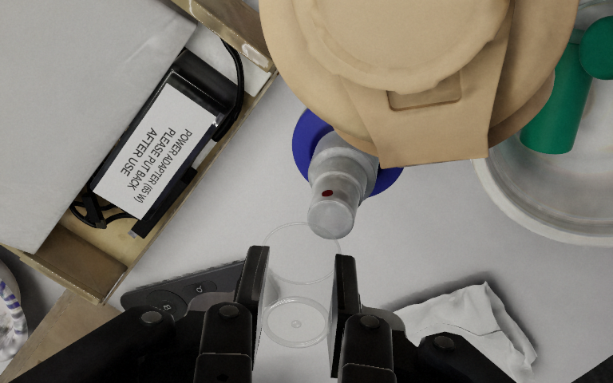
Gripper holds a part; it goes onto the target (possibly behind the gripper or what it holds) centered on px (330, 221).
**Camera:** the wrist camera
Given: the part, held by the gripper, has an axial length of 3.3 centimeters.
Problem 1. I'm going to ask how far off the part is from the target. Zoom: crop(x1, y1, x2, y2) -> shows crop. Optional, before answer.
crop(220, 170, 410, 360)
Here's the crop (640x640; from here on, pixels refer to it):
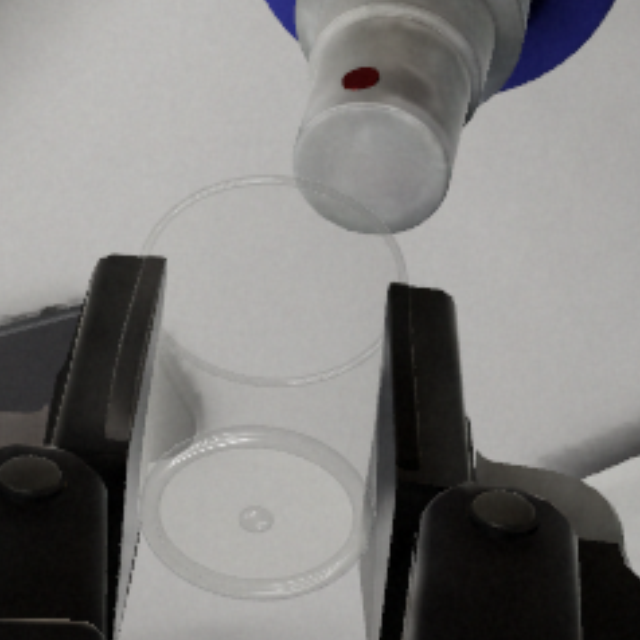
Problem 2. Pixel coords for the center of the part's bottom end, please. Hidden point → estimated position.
[272, 281]
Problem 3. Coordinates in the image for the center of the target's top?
[369, 172]
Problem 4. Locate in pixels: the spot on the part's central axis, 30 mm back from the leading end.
[257, 496]
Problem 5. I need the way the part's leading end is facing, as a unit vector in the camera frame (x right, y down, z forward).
[0.04, -0.55, 0.83]
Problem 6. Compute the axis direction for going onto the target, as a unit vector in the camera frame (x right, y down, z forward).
[0.18, -0.53, 0.83]
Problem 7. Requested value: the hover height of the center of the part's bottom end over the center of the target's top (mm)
18 mm
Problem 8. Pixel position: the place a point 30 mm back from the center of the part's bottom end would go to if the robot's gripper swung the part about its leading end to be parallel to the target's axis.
[209, 488]
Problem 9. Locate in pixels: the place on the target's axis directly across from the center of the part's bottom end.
[342, 277]
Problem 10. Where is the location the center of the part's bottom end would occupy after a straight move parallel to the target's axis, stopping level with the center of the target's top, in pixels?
[304, 177]
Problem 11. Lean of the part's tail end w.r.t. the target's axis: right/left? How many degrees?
right, 8.4°
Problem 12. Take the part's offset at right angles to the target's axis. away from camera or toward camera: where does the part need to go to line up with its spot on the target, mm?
toward camera, 3 mm
